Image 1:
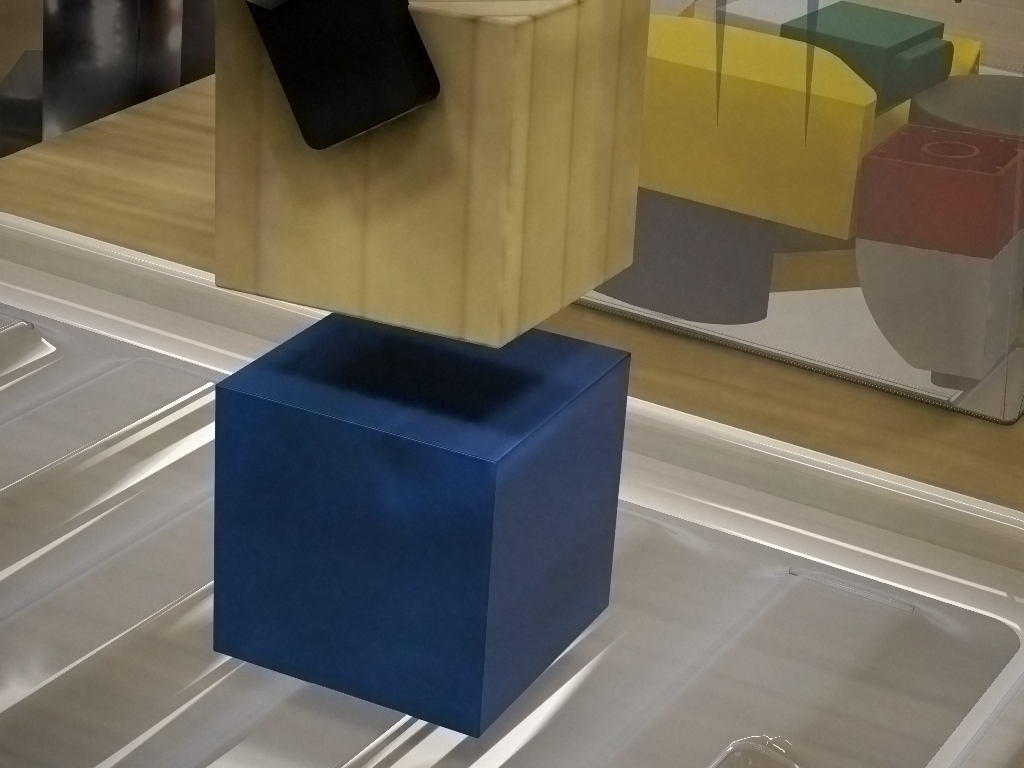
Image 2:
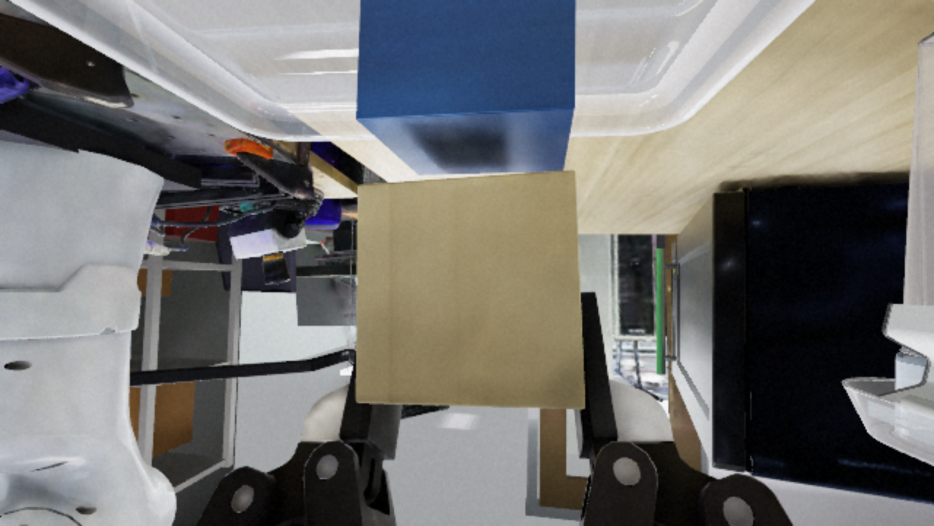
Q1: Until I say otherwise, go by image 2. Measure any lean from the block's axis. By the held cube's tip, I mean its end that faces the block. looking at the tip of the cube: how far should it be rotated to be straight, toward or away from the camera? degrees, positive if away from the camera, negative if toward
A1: -3°
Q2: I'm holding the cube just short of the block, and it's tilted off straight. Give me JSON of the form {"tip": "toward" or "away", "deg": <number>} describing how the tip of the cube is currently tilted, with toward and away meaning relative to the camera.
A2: {"tip": "away", "deg": 3}
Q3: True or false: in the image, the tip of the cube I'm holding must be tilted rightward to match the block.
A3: True
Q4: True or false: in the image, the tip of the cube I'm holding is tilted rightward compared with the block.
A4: False
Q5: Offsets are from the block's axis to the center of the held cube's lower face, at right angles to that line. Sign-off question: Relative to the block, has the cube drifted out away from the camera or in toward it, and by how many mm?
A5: In toward the camera, 1.4 mm
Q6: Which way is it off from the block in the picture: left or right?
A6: Right
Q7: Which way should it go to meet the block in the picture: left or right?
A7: Left
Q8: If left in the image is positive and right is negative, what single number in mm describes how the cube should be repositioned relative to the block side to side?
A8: +0.6 mm
